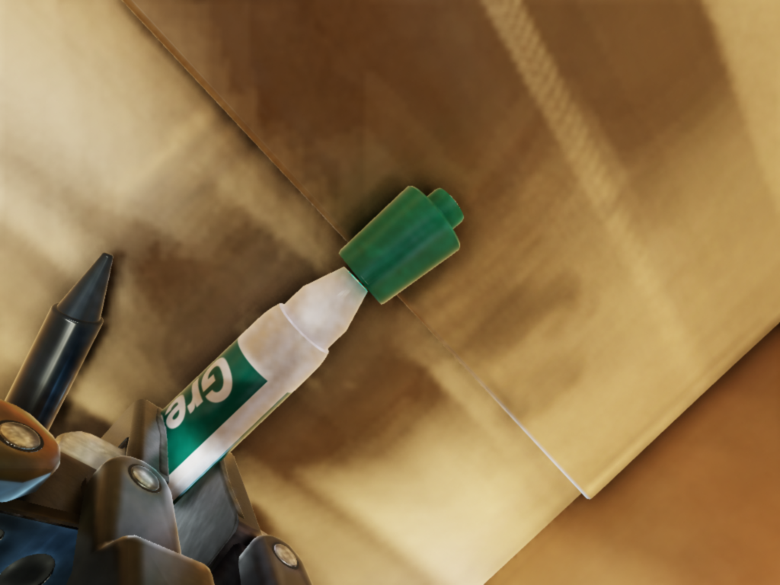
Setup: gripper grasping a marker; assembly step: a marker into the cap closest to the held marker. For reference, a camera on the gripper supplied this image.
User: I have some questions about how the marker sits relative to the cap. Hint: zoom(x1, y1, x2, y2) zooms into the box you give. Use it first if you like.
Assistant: zoom(170, 210, 420, 460)
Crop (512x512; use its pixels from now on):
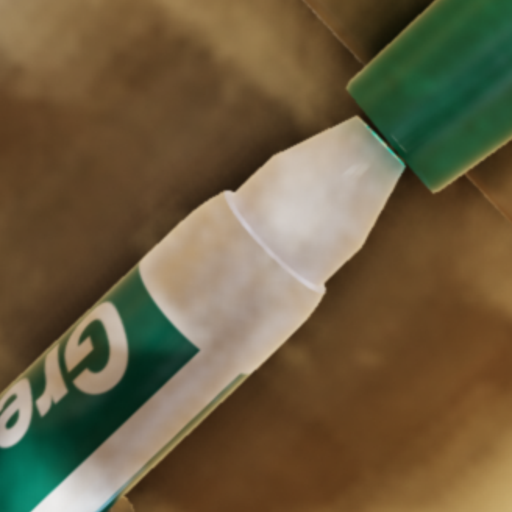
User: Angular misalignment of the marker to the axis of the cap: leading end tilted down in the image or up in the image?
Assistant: up
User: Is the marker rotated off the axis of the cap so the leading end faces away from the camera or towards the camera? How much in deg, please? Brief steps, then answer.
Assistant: Leading end at (381, 141)
50 mm back along its center line: (63, 444)
If it were straight, that would be at (40, 421)
The difference has a component of 0.6 px away from the camera
At about 4.31 px/mm, that's 0.6 / 4.31 = 0.1 mm
Its back end leans asin(0.1 / 50) = 0° that way
=> 0°
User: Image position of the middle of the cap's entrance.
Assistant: (389, 140)
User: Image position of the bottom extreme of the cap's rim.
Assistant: (430, 189)
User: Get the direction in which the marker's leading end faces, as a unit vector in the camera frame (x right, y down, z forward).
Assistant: [0.72, -0.69, 0.00]
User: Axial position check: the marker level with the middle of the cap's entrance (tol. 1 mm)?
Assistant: yes
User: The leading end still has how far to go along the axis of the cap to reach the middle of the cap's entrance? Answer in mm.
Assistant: 0.7 mm
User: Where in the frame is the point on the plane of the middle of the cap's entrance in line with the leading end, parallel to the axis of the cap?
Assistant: (386, 136)
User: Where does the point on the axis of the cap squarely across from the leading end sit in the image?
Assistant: (384, 144)
